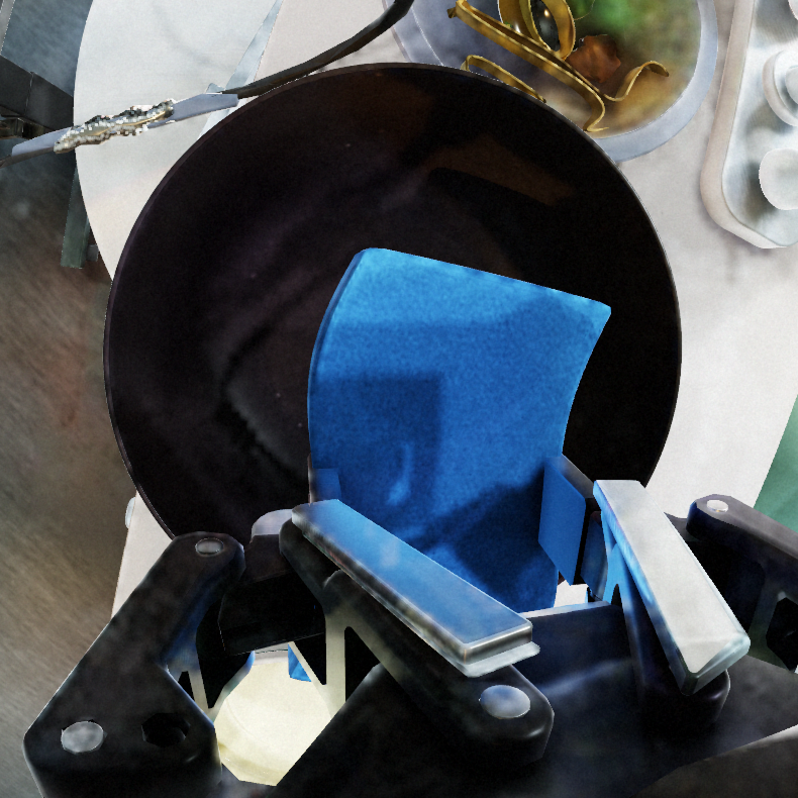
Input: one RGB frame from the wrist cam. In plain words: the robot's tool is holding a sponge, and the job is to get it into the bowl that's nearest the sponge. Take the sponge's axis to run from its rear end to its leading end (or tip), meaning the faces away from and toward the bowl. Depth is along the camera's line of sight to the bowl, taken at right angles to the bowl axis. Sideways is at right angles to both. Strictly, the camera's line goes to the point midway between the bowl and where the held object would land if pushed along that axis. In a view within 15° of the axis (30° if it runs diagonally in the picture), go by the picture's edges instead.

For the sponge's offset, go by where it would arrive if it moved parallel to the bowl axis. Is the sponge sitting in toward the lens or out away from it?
out

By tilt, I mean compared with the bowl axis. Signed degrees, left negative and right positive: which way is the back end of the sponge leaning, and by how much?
+3°

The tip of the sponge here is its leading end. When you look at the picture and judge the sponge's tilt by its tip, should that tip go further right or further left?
The tip should go further right.
